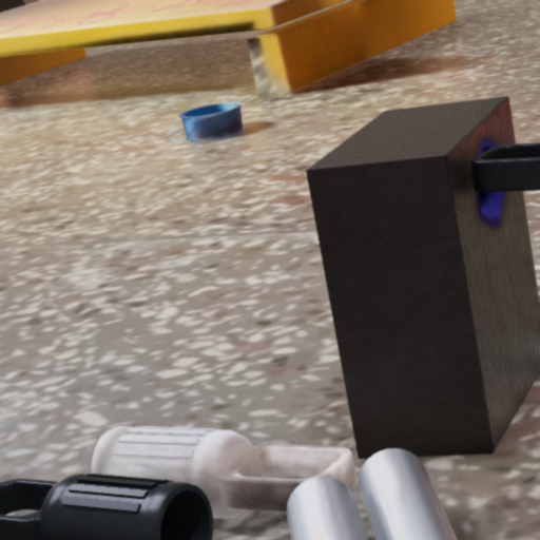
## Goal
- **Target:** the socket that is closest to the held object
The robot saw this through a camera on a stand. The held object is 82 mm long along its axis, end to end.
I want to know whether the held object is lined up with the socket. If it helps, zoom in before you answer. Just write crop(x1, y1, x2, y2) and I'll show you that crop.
crop(380, 100, 540, 260)
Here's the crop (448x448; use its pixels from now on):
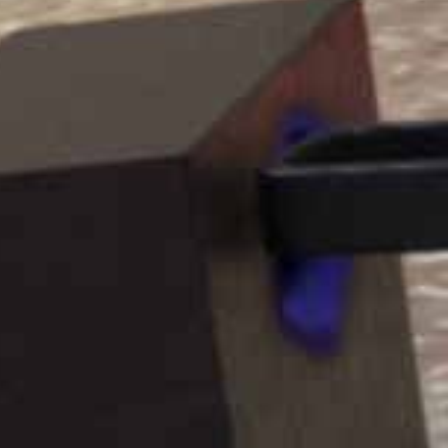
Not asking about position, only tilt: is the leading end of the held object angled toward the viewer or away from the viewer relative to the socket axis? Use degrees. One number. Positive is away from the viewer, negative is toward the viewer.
10
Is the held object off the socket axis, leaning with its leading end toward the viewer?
no
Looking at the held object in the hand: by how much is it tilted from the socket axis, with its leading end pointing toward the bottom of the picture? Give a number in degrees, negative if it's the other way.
-3
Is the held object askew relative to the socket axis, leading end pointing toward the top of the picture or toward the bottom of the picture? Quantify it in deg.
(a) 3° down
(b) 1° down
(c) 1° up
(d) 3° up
d
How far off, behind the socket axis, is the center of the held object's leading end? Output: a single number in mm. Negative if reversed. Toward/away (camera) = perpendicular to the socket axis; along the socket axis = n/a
-18
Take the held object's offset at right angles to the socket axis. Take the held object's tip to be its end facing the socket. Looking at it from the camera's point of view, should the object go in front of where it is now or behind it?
behind
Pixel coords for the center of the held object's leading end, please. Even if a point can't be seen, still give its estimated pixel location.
(285, 191)
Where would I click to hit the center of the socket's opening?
(308, 230)
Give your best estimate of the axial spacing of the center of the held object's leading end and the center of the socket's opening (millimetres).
2
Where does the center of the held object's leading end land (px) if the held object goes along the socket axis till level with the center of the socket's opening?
(264, 193)
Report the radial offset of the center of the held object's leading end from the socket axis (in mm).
19
